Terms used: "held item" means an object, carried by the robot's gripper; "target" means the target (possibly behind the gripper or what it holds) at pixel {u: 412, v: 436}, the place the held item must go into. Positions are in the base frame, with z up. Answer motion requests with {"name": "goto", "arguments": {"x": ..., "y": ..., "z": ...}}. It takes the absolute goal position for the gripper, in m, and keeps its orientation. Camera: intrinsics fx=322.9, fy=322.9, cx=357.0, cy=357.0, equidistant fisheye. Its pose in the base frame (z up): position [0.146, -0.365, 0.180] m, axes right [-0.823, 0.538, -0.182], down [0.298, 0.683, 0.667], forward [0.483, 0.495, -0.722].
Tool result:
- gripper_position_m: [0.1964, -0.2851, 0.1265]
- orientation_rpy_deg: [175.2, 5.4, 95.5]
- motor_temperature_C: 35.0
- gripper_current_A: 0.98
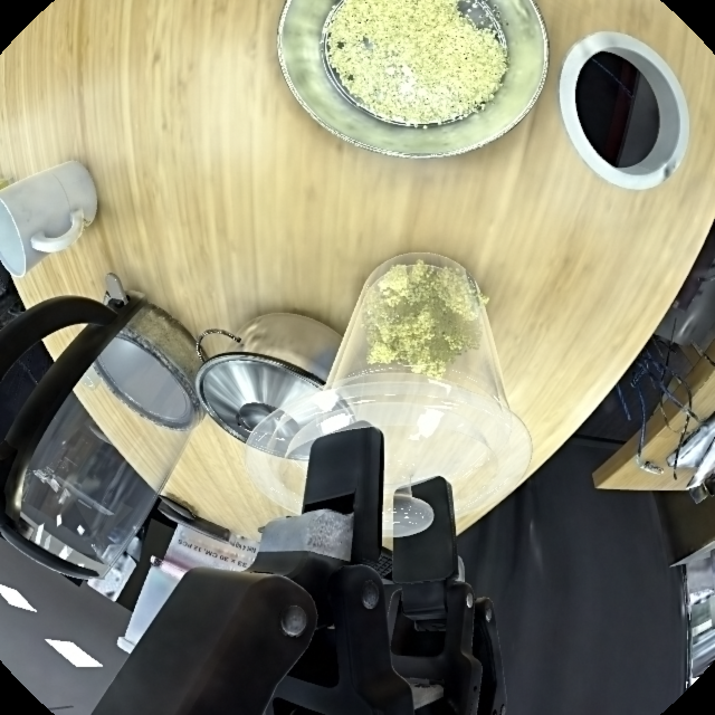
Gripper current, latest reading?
0.98 A
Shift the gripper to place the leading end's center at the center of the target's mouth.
{"name": "goto", "arguments": {"x": 0.2005, "y": -0.2612, "z": 0.1057}}
